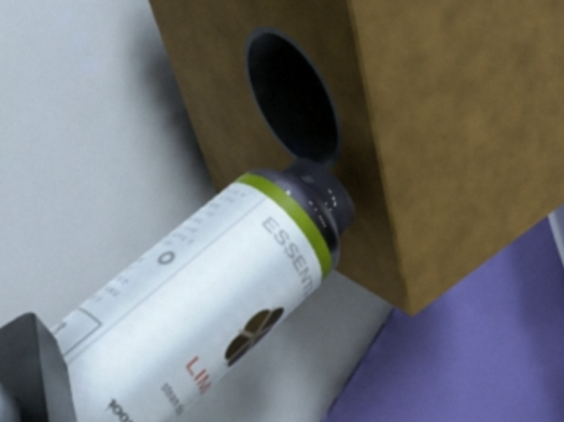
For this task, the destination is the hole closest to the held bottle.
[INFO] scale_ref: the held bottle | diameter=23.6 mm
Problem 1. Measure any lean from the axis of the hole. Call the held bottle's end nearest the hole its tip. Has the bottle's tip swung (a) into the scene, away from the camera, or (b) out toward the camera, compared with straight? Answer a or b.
a

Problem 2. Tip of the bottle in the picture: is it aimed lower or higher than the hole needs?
higher

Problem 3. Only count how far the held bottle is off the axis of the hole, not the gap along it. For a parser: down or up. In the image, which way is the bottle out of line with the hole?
down

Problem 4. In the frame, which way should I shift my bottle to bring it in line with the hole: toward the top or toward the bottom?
top

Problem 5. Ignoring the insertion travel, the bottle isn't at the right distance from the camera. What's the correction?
Move it farther from the camera.

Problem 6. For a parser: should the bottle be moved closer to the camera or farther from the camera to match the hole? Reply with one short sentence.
It should be moved farther from the camera.
